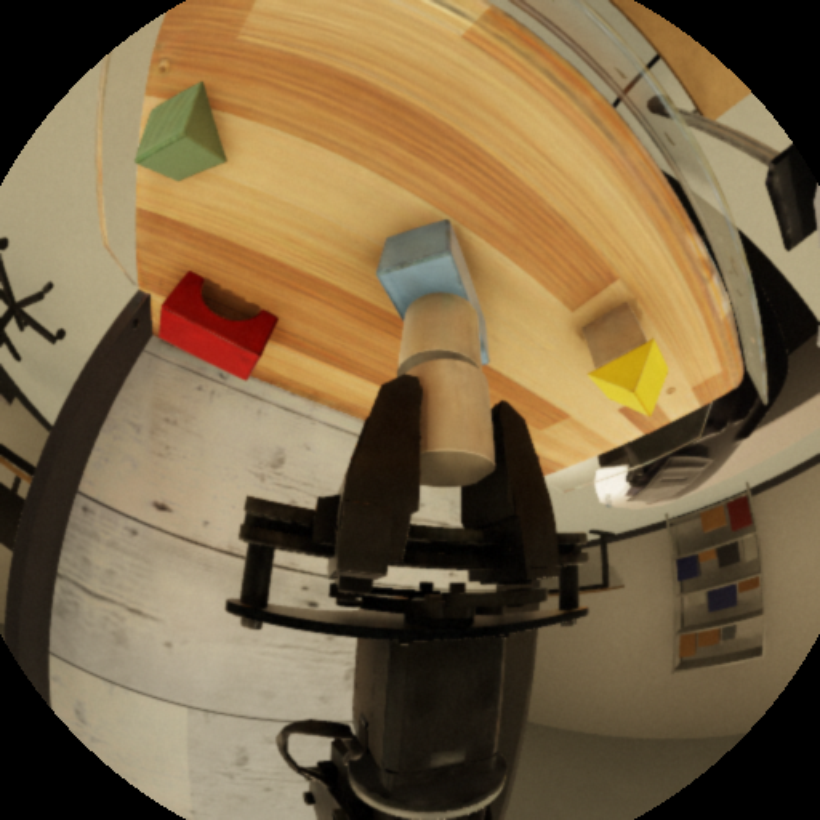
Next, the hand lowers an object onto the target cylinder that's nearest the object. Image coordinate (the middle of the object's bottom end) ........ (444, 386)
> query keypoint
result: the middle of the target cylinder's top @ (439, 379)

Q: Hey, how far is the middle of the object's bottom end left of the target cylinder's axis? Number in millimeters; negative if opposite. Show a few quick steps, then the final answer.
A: Leading end at (444, 386), target cylinder at (439, 379)
Gap along the axis ≈ 3.2 mm
Pushed straight on, it lands at (444, 379)
Its miss has a component of 5.4 px right
Scale that way ≈ 3.02 px/mm
Offset = 5.4 / 3.02 = 1.8 mm
So: -1.8

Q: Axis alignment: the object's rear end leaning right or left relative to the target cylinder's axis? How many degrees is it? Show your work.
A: Leading end at (444, 386)
20 mm back along its center line: (444, 442)
If it were straight, that would be at (442, 442)
The difference has a component of 2.2 px right
At about 3.42 px/mm, that's 2.2 / 3.42 = 0.6 mm
Its rear end leans asin(0.6 / 20) = 2° that way, so its leading end points left
So: right, 2°

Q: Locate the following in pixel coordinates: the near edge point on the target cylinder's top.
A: (439, 349)

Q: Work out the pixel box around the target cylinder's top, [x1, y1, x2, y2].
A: [396, 350, 482, 403]

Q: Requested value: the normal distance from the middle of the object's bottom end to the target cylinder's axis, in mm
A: 1.8 mm
